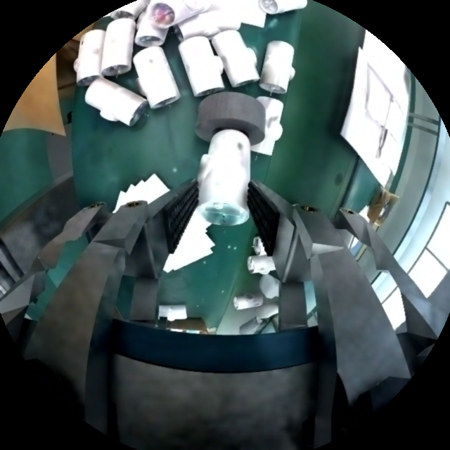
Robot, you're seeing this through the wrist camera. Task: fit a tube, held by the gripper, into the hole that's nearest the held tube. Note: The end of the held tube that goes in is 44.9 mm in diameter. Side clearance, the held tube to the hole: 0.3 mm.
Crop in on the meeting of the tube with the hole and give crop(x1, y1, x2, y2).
crop(140, 90, 300, 250)
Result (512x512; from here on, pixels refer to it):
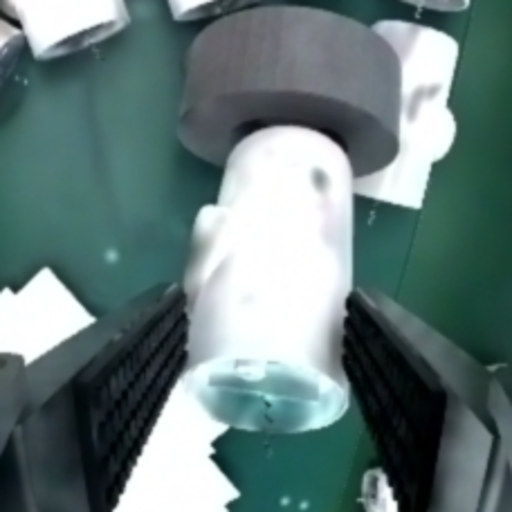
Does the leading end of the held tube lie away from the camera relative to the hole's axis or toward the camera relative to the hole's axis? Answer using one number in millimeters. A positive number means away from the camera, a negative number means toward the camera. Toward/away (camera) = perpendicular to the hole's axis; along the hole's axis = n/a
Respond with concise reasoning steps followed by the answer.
Leading end at [289, 171], hole at [287, 144]
Gap along the axis ≈ 14.5 mm
Pushed straight in, it lands at [293, 136]
Its miss has a component of 8.4 px toward the camera
Scale that way ≈ 1.08 px/mm
Offset = 8.4 / 1.08 = 7.8 mm
Answer: -7.8
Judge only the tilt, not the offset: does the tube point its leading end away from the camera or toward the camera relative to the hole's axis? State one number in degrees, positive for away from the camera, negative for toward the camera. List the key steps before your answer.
If it were straight, the tube would be seen about 68° from end-on
It's seen about 40° from end-on
Its rear end leans 68 - 40 = 28° toward the camera, so its leading end points away from the camera
Answer: 28
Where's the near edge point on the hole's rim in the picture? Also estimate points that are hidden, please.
[289, 117]
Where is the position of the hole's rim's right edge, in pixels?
[347, 151]
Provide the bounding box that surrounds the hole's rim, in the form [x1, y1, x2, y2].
[227, 117, 347, 166]
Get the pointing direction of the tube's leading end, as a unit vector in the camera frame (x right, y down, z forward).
[0.10, -0.92, 0.38]
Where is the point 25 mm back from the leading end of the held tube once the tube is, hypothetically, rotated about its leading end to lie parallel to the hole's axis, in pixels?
[283, 236]
